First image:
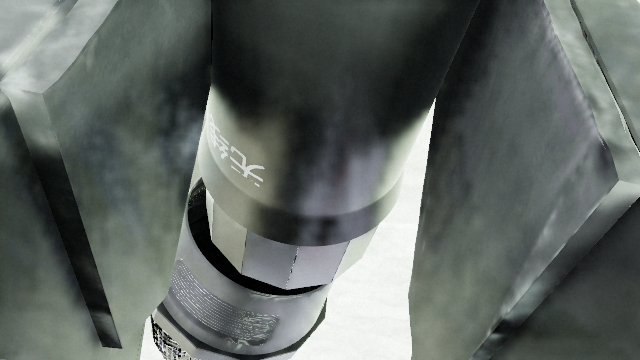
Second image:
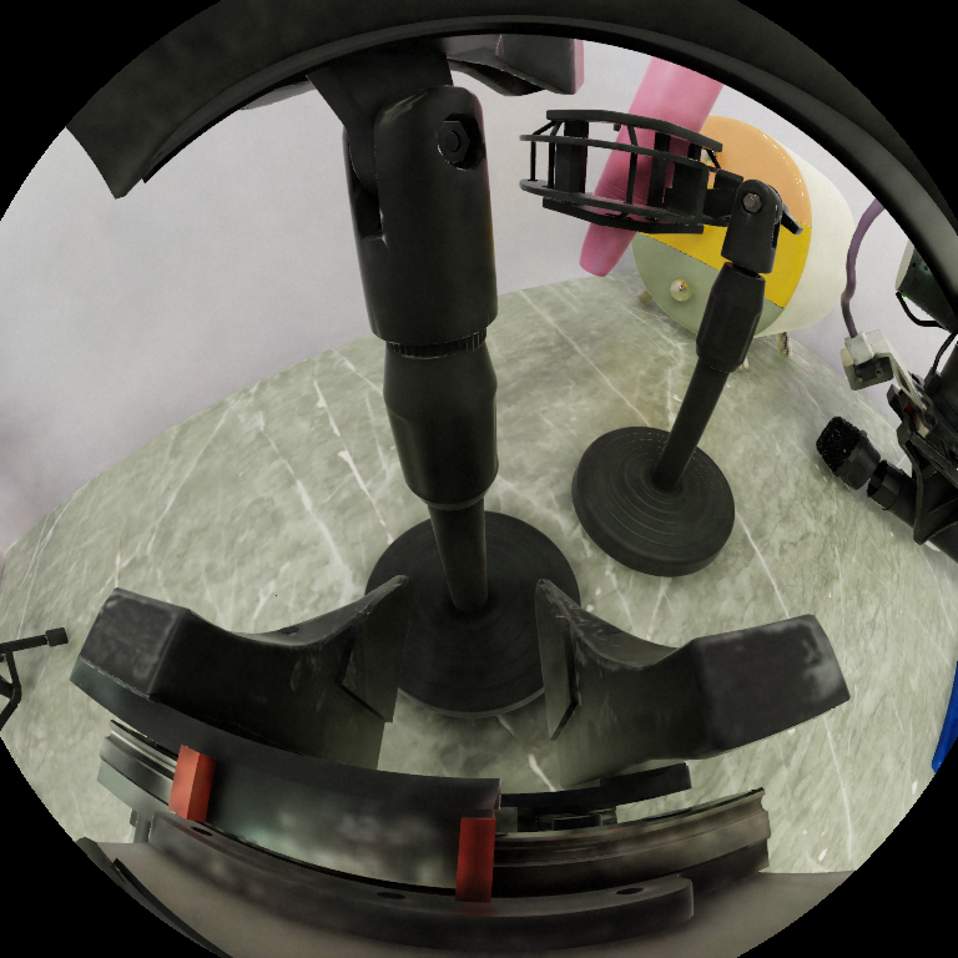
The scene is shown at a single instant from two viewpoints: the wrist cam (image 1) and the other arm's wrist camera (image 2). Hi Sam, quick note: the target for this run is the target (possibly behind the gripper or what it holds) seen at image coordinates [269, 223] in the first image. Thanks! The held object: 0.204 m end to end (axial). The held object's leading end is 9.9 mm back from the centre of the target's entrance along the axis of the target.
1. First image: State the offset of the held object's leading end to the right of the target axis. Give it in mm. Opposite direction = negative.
+3.1

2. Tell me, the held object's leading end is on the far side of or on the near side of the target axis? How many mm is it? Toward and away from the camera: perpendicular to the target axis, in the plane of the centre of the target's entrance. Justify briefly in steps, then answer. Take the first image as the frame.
The first image: leading end at (290, 213), target at (269, 223)
The second image: leading end at (876, 478), target at (867, 472)
Let g be the gap along the axis, d the offset away from the first image's camera, and s the offset to the right in the first image
s ≈ 3.1 mm
In the first image it looks 4.2 mm out along the axis: 0.65 g + 0.76 d - 0.01 s = 4.2
In the second image it looks 10.5 mm out along the axis: 0.98 g - 0.04 d + 0.21 s = 10.5
Solving: g = 9.9 mm, d = -2.9 mm
So: Near side, 2.9 mm

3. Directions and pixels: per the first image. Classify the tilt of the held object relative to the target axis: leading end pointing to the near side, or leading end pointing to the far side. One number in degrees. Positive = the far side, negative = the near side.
+11

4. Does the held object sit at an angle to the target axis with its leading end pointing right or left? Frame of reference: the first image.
Right
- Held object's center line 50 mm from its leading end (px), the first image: (329, 41)
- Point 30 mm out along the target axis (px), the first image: (316, 139)
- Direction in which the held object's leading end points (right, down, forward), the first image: [-0.16, 0.58, 0.80]
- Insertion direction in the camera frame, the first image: [-0.38, 0.63, 0.68]
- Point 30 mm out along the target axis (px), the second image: (887, 495)
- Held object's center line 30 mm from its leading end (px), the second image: (899, 494)
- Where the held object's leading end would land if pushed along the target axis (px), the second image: (869, 470)
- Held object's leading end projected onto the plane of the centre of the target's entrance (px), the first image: (276, 237)
